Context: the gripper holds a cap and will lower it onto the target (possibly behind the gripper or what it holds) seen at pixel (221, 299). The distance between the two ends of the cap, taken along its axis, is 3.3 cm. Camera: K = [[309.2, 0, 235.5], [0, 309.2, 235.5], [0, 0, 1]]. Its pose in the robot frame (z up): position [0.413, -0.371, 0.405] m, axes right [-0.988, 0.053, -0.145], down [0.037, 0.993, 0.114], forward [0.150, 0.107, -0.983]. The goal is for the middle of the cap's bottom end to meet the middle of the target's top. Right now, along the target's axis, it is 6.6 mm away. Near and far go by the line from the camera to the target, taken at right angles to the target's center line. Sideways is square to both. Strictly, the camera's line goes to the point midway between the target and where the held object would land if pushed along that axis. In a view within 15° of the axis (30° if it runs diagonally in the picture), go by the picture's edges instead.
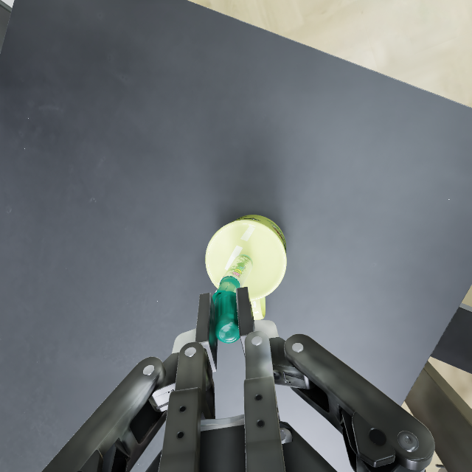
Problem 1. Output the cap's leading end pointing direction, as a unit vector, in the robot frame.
[0.16, -0.17, -0.97]

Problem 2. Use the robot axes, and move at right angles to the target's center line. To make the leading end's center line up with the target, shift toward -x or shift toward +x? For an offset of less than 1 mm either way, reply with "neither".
+x

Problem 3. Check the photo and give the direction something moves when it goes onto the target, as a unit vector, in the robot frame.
[0.00, 0.00, -1.00]

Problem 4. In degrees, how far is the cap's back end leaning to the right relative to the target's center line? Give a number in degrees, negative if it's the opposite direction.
13

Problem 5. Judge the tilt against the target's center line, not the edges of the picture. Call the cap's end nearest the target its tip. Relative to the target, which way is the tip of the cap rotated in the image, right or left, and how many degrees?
Left, 13 degrees

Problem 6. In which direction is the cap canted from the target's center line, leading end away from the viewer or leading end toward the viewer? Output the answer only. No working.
toward

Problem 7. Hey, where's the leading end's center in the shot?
(228, 303)

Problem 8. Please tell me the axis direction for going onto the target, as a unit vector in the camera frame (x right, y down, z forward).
[0.14, -0.11, 0.98]

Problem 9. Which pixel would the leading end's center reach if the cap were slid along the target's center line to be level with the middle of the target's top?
(230, 299)

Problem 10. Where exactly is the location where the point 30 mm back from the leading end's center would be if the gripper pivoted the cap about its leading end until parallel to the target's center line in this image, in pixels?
(219, 321)

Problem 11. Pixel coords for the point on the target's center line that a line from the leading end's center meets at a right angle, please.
(219, 302)
